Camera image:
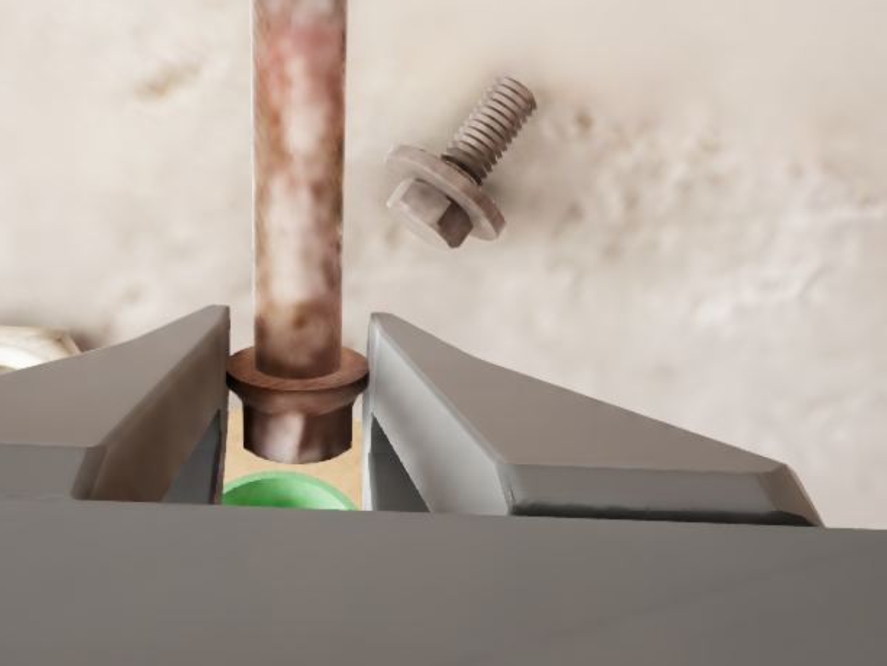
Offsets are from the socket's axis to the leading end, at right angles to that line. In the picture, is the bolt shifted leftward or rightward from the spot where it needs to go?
It's shifted rightward.

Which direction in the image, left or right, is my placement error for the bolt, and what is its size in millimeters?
Right, 3 mm

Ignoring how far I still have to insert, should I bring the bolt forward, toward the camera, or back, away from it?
I should bring it forward.

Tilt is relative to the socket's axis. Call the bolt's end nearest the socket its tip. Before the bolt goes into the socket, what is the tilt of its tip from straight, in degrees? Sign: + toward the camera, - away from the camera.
+31°

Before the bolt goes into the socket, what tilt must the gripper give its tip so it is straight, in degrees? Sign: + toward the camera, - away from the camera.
-31°
